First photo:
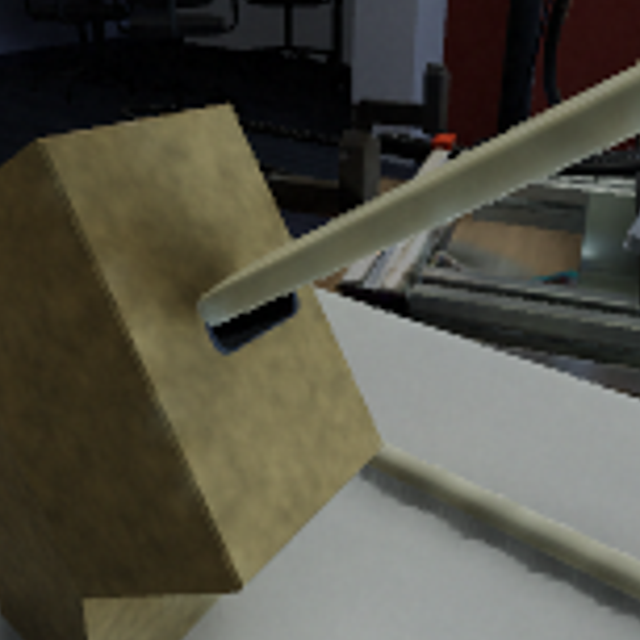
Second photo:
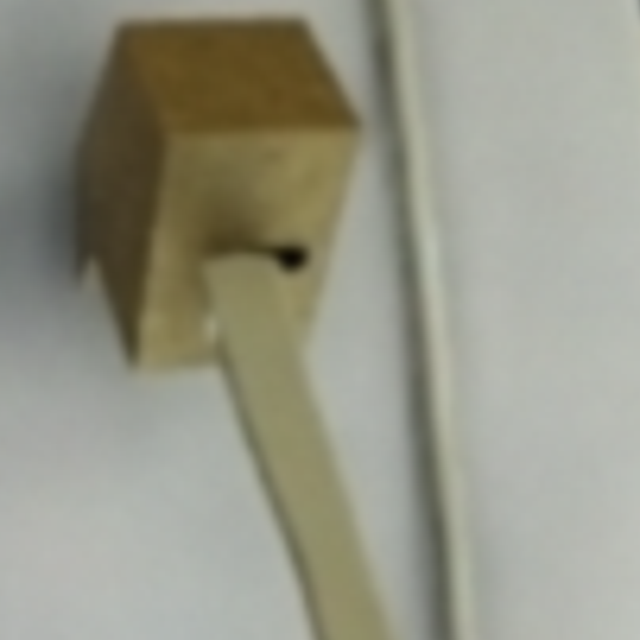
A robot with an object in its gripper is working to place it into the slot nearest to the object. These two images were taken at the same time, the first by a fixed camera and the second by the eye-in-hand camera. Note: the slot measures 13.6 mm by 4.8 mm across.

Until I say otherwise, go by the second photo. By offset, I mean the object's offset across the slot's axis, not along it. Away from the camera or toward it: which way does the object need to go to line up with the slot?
away
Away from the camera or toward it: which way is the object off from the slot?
toward
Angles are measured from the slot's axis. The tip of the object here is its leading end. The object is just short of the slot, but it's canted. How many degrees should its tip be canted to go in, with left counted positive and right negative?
+5.0°
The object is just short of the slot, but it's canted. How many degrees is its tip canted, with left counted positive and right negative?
-5.0°
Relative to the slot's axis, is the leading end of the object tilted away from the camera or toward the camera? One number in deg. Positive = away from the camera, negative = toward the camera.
4.5
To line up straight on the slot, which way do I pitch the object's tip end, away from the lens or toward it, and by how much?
Toward the lens, 4.5°
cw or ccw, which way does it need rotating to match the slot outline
cw
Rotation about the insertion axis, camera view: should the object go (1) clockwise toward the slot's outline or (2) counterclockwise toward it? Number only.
1
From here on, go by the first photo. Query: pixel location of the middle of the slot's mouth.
(255, 311)
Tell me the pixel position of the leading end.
(227, 295)
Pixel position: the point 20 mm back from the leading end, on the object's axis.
(355, 234)
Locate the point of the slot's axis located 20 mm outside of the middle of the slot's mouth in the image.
(395, 258)
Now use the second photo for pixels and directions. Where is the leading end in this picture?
(233, 257)
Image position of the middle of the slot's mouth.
(259, 260)
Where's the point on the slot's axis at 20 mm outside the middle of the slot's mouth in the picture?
(298, 355)
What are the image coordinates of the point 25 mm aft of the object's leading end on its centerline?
(262, 375)
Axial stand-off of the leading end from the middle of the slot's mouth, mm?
2.1 mm
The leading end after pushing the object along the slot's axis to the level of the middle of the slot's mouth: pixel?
(229, 247)
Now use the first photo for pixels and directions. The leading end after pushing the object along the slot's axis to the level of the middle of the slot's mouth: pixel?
(214, 301)
